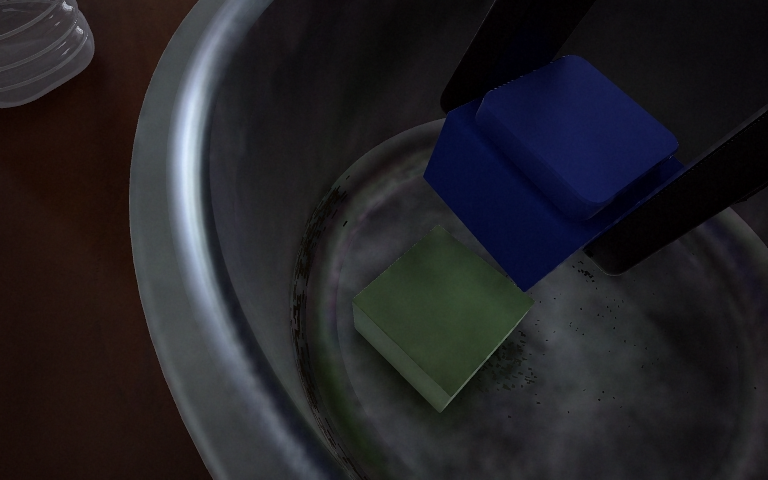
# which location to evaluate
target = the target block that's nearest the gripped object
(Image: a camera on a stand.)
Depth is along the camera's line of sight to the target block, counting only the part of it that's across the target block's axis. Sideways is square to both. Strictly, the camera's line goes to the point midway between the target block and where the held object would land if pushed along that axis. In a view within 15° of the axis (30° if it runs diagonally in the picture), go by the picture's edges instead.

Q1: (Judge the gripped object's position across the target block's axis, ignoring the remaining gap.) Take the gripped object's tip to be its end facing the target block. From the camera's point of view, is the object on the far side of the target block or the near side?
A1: The far side
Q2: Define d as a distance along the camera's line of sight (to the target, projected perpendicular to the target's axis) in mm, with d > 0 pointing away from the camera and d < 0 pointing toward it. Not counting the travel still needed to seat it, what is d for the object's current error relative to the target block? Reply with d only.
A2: 19
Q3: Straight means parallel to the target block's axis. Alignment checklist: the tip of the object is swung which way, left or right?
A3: left
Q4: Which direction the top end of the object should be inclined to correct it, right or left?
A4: It should be inclined to the left.
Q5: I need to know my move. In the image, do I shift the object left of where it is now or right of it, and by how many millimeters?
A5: Left of it, 7 mm
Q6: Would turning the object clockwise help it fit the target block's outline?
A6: No.
